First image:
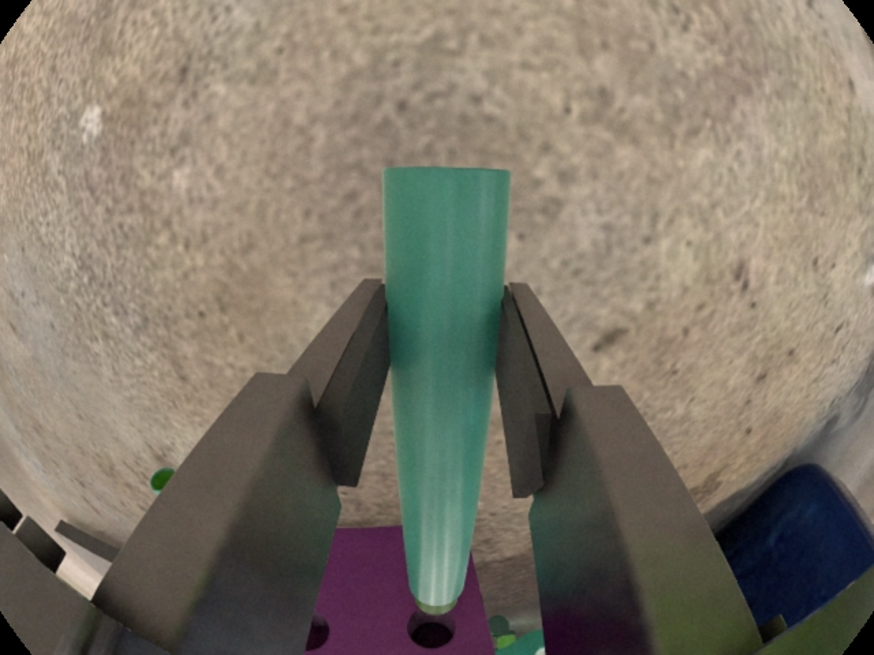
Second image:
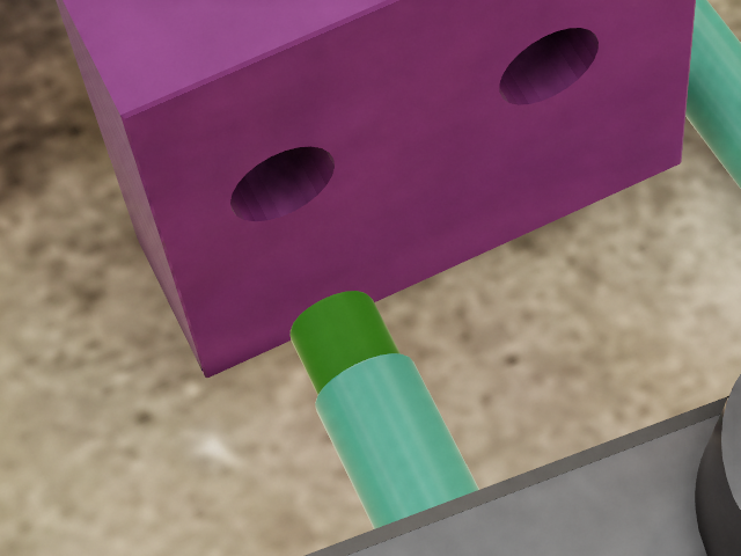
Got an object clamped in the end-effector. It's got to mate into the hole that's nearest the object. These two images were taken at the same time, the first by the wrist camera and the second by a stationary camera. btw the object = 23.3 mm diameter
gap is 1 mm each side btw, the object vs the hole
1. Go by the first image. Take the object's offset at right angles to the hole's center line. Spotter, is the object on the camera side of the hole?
No
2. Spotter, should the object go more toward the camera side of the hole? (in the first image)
Yes
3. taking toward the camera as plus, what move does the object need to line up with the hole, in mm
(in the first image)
+8 mm
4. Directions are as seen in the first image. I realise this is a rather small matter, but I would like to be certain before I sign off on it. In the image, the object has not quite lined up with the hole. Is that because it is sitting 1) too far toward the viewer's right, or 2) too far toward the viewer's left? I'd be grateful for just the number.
1
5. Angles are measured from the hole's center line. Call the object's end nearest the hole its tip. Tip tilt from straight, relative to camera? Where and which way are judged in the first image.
2° toward the camera.
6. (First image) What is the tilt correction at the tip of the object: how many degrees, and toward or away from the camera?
2° away from the camera
